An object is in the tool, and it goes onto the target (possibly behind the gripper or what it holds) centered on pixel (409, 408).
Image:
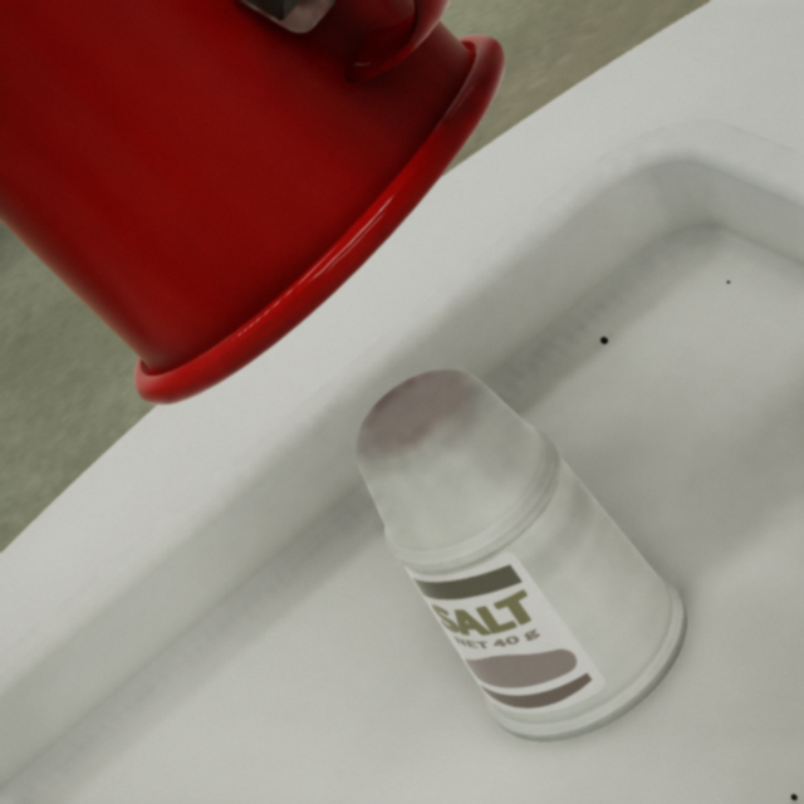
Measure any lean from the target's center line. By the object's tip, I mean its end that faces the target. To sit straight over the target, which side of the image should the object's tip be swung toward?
Left
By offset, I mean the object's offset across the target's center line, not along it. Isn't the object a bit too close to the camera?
No
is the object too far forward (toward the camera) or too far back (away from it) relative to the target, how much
too far back, 10 mm
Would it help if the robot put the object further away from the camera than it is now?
No
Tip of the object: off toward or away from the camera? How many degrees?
Toward, 13°
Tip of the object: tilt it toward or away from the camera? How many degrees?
Away, 13°
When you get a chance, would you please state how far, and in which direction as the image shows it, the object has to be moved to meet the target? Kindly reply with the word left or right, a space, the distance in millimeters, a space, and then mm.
left 7 mm
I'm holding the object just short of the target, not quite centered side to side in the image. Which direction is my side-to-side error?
Rightward.
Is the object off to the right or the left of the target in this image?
The right
